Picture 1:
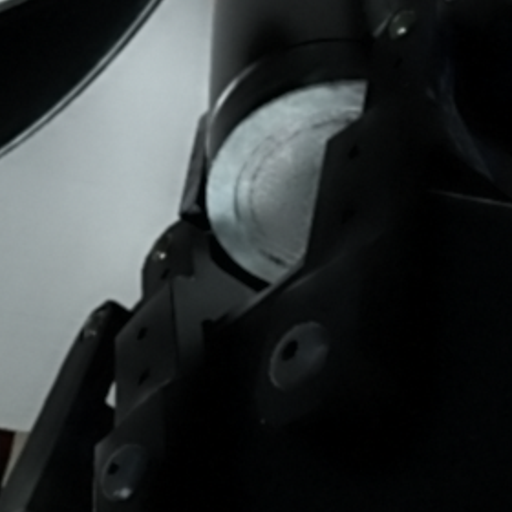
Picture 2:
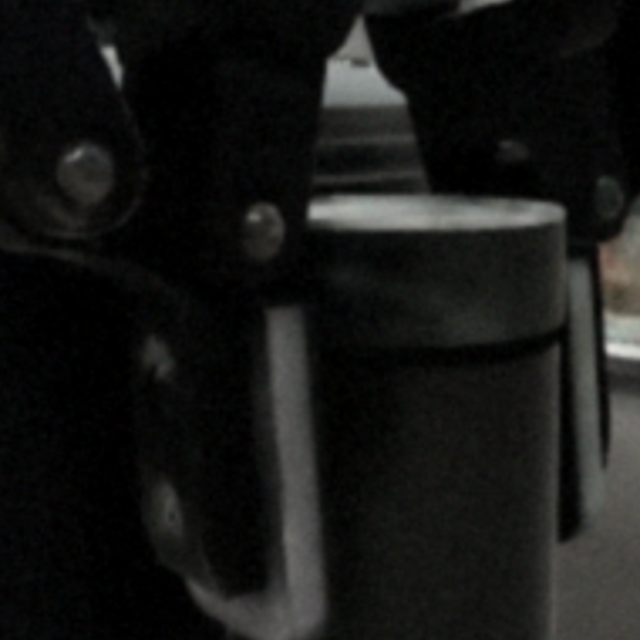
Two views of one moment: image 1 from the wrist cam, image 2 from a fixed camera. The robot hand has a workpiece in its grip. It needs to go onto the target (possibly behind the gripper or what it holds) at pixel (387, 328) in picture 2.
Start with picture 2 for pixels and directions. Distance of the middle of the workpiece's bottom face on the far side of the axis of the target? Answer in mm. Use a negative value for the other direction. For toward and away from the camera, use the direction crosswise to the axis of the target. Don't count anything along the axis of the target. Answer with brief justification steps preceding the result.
Picture 2: leading end at (389, 310), target at (387, 328)
Picture 1: leading end at (331, 150), target at (329, 145)
Let g be the gap along the axis, d the offset away from picture 2's camera, and s the offset to the right in picture 2
s ≈ 0.2 mm
In picture 2 it looks 2.2 mm out along the axis: 0.98 g + 0.19 d = 2.2
In picture 1 it looks 0.9 mm out along the axis: 0.58 g - 0.81 d + 0.06 s = 0.9
Solving: g = 2.2 mm, d = 0.4 mm
Answer: 0.4
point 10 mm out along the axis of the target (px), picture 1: (336, 181)
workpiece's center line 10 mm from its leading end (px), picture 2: (389, 229)
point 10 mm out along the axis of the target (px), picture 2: (387, 247)
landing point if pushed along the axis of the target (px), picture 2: (389, 328)
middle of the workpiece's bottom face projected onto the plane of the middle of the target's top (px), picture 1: (330, 143)
